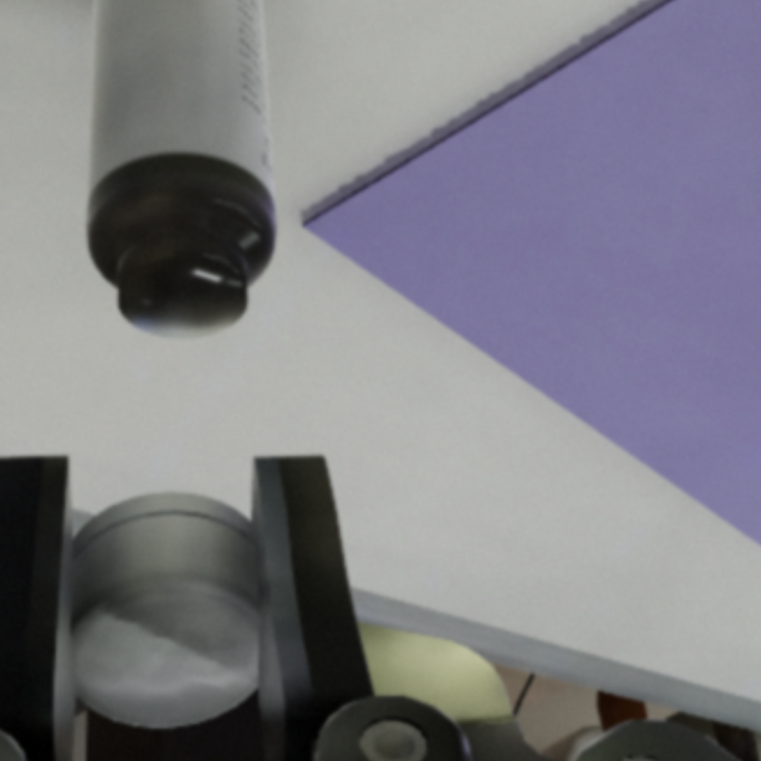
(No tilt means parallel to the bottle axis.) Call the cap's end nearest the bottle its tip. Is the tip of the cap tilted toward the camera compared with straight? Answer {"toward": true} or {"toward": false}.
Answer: {"toward": false}
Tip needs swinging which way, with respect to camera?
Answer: Toward the camera.
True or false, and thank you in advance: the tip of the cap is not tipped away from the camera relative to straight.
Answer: False
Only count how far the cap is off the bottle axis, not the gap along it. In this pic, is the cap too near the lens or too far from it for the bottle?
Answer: Too near
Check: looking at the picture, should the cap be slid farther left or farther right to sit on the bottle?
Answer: Farther right
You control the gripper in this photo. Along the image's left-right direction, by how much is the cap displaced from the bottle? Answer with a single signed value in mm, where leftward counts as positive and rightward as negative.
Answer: +2.1 mm
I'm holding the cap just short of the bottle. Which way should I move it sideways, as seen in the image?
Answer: Right.
